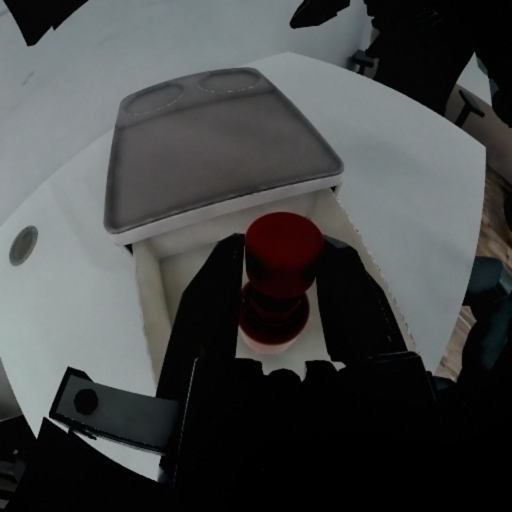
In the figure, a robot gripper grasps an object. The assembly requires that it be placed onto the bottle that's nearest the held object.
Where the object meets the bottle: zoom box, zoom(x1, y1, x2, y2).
zoom(220, 200, 330, 310)
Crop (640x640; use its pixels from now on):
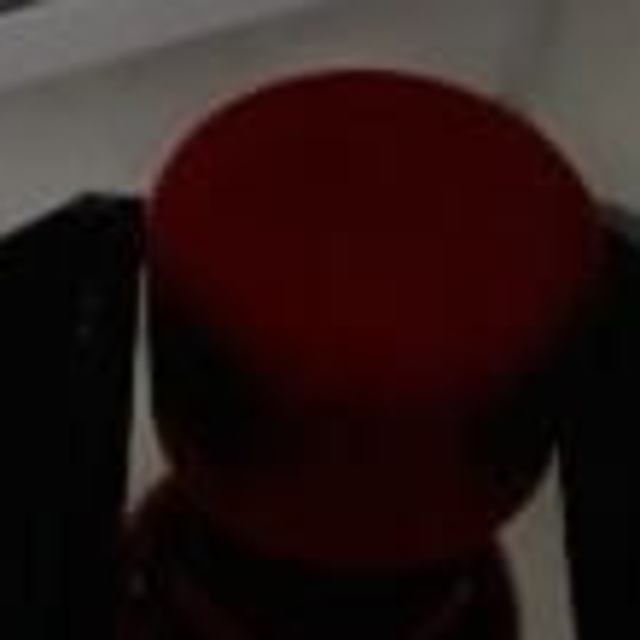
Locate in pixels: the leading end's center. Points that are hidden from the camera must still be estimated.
(356, 397)
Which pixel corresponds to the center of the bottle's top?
(330, 499)
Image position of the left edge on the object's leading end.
(155, 364)
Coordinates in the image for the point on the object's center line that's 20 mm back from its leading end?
(381, 206)
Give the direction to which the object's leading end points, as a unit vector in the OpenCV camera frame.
[-0.01, 0.65, 0.76]
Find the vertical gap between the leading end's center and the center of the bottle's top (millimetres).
5.7 mm
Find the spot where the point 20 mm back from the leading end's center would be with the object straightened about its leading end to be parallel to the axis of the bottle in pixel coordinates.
(381, 261)
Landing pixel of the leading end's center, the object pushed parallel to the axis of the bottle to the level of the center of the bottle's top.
(350, 428)
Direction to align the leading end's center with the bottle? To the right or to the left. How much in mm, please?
left, 0.5 mm
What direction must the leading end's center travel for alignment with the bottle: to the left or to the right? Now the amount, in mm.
left, 0.5 mm
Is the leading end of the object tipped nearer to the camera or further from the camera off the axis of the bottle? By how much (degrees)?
nearer, 12°
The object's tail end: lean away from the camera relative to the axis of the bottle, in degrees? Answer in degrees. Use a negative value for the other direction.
12
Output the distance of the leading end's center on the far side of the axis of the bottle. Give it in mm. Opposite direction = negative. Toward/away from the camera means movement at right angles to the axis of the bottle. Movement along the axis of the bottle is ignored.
6.1
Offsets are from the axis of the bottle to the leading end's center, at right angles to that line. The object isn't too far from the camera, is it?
Yes, it is.
